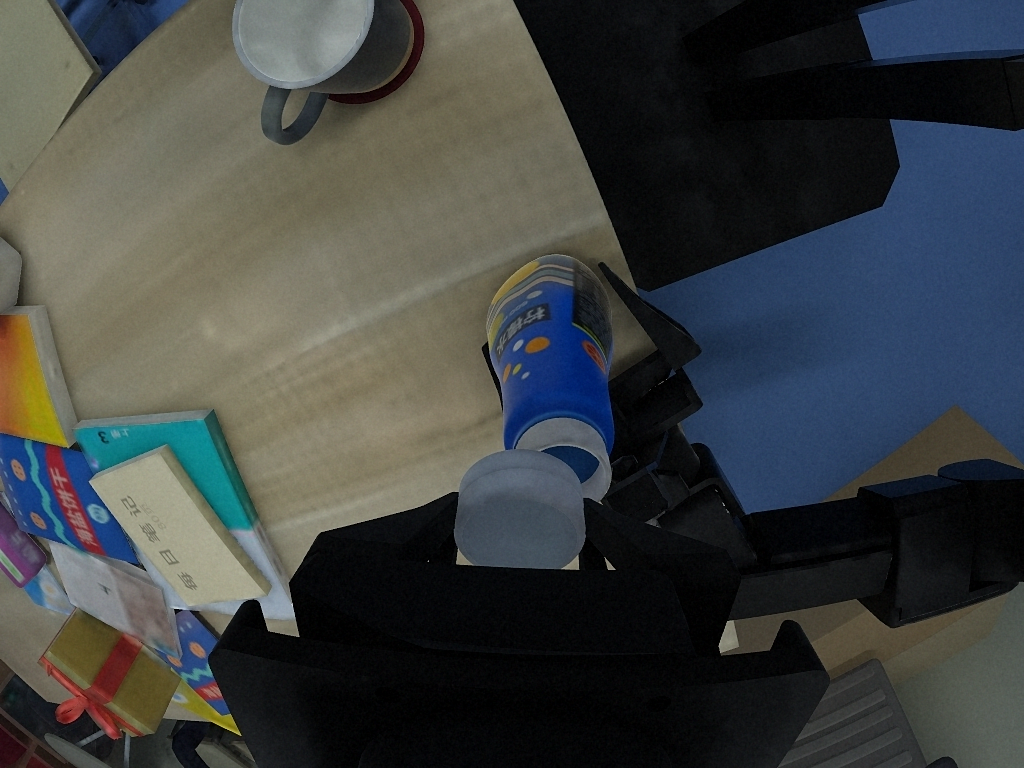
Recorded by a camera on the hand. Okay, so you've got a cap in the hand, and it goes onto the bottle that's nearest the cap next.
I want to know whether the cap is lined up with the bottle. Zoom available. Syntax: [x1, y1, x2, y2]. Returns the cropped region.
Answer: [380, 360, 650, 630]
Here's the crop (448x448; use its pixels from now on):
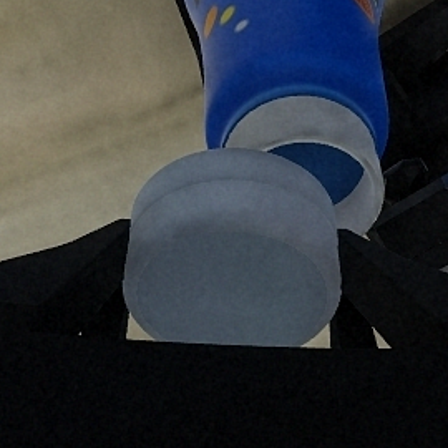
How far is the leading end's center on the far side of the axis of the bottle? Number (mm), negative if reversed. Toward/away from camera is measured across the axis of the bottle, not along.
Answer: -3
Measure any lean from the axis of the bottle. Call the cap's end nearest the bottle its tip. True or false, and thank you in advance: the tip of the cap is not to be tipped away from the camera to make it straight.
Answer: False
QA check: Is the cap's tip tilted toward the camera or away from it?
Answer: The tip is tilted 5° toward the camera.
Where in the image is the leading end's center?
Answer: [233, 225]
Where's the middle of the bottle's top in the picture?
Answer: [302, 201]
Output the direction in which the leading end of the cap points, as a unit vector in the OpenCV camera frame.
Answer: [0.03, -0.51, 0.86]
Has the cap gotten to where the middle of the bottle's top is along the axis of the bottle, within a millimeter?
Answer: no
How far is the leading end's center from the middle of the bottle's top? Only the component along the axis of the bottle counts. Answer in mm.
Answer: 11 mm
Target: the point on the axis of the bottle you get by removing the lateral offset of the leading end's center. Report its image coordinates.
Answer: [305, 234]
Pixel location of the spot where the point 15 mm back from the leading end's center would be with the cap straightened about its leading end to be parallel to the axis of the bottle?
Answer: [231, 275]
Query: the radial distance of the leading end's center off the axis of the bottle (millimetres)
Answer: 15
